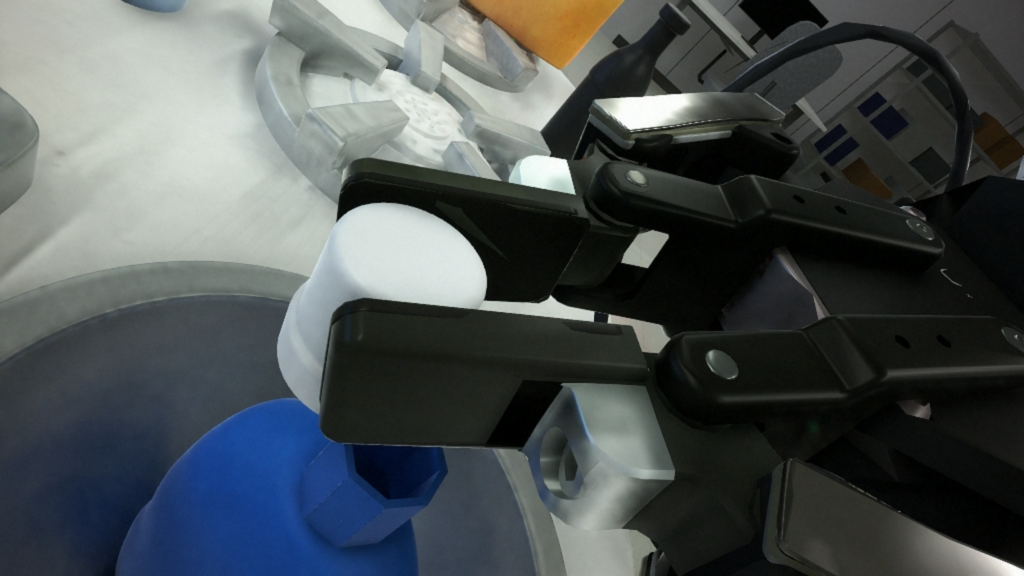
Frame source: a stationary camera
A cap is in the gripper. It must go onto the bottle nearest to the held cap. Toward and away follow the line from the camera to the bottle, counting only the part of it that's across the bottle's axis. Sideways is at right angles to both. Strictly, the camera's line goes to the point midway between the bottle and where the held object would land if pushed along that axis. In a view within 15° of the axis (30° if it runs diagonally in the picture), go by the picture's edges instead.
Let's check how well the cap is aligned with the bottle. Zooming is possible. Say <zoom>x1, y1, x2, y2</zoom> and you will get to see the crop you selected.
<zoom>90, 116, 550, 576</zoom>
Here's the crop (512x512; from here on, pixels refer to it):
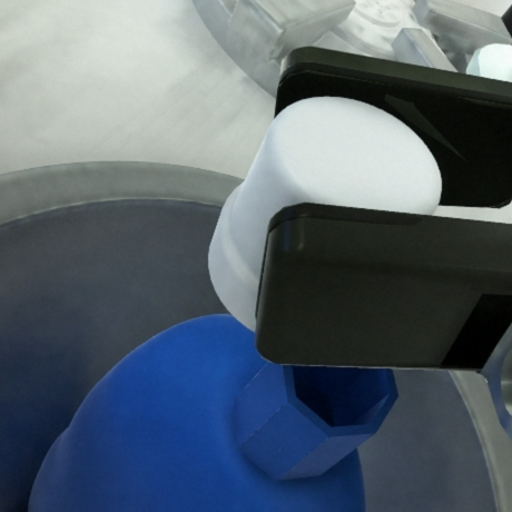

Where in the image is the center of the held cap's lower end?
(304, 268)

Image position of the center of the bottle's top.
(342, 373)

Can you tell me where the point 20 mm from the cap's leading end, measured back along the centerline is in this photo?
(353, 171)

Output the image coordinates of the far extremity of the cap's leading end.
(355, 224)

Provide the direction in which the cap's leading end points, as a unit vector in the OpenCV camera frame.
[-0.45, 0.66, 0.60]

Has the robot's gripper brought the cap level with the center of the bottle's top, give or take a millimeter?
no

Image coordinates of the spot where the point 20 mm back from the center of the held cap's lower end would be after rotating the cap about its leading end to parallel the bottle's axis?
(378, 183)

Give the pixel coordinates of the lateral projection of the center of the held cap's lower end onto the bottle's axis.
(386, 334)

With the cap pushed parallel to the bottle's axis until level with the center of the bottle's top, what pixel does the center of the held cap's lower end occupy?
(265, 314)

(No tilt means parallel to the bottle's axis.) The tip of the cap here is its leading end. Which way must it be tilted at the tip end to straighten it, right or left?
left

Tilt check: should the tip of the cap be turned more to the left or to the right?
left
